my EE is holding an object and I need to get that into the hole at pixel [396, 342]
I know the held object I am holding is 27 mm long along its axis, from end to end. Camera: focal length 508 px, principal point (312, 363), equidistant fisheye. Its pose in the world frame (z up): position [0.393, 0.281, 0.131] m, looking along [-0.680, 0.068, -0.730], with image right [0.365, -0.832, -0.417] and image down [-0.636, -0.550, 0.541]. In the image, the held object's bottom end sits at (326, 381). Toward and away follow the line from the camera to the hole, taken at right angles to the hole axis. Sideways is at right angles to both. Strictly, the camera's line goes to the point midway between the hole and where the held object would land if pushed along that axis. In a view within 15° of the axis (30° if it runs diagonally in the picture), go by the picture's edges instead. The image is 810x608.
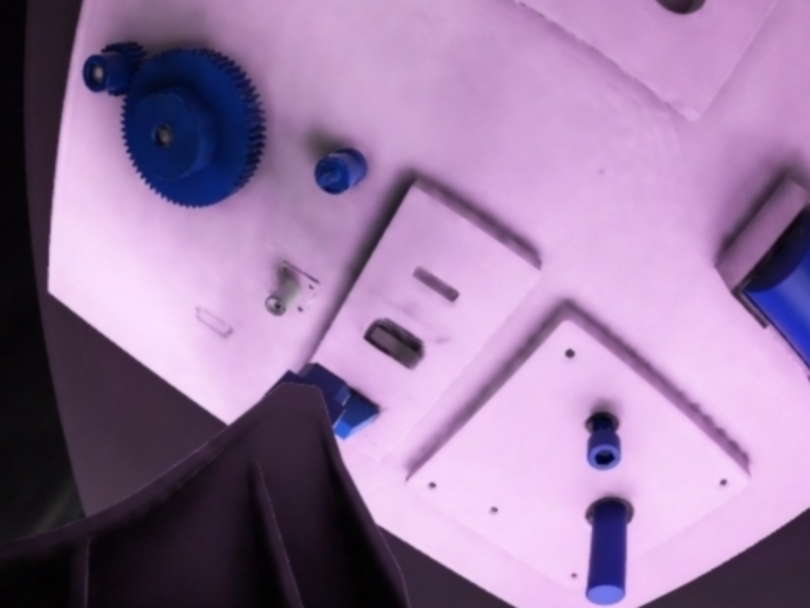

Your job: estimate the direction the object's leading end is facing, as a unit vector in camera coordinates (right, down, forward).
[0.46, -0.51, 0.73]
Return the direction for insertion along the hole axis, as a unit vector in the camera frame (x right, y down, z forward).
[0.42, -0.54, 0.73]
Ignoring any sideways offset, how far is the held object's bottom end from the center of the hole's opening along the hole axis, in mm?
33 mm
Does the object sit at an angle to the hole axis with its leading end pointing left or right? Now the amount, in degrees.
right, 3°
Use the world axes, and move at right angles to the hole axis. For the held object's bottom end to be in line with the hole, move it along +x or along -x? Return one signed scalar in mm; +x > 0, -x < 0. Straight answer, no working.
+4
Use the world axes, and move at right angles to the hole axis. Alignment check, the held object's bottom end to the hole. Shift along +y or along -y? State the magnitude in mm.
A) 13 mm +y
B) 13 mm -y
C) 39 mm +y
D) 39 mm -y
B
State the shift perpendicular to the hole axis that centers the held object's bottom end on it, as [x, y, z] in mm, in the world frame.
[4.1, -12.9, 0.0]
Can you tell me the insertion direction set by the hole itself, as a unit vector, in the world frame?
[0.00, 0.00, -1.00]
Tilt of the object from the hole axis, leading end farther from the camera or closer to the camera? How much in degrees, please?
0°
